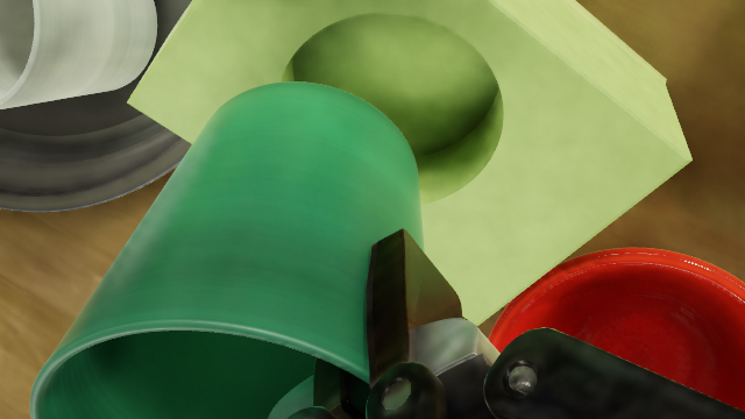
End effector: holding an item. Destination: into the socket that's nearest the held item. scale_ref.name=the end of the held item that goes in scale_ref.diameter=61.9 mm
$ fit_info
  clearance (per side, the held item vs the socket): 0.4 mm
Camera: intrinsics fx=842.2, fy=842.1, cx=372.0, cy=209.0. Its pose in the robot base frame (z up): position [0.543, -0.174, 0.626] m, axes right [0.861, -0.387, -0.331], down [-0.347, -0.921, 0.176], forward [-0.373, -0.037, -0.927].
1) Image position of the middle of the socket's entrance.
(388, 117)
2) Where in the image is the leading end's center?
(308, 170)
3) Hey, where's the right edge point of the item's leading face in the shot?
(415, 192)
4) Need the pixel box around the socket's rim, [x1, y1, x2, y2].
[277, 12, 503, 207]
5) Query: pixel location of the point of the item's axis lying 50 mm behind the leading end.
(270, 320)
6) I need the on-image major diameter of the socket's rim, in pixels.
227 px
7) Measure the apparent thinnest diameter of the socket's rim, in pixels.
194 px
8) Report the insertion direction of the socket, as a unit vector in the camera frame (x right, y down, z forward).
[0.09, -0.61, 0.78]
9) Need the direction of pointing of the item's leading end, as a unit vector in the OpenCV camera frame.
[0.11, -0.67, 0.73]
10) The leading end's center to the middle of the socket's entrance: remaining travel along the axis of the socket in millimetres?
25.6 mm
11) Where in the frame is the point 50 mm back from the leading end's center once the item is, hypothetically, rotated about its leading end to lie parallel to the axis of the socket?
(272, 309)
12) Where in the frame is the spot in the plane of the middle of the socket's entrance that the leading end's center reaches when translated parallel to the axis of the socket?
(322, 117)
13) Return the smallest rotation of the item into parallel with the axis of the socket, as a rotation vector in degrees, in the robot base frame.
[-3, 3, 1]
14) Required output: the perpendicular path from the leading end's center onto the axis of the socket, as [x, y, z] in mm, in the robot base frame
[16.3, -7.4, -4.3]
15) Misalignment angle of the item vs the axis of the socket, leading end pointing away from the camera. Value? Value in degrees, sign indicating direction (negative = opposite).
-4.4
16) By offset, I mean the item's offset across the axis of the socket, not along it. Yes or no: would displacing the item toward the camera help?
Yes
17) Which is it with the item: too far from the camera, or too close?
Too far from the camera, 4.2 mm.
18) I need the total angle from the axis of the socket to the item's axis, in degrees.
4.4°
